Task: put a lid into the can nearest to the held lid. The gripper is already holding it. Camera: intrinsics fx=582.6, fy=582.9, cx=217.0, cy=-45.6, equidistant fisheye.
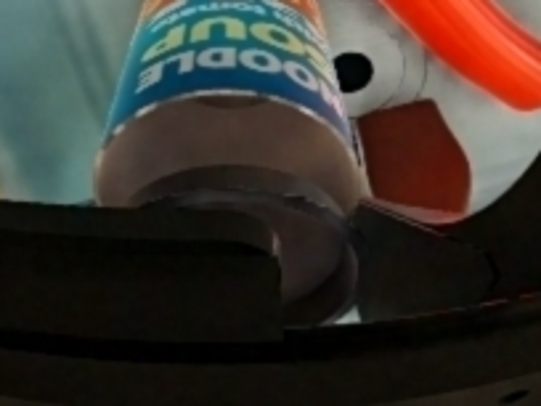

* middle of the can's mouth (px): (226, 198)
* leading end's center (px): (228, 250)
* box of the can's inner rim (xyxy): [97, 93, 355, 276]
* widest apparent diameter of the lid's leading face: 240 px
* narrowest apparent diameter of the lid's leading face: 148 px
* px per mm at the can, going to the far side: 3.0
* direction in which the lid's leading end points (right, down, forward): [0.00, -0.37, 0.93]
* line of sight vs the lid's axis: 50.8°
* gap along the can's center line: 1.3 mm
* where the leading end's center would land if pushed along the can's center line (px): (228, 246)
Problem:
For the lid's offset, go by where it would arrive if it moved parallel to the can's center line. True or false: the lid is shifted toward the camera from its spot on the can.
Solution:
False
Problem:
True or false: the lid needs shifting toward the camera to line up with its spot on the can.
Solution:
True
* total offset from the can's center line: 17.2 mm
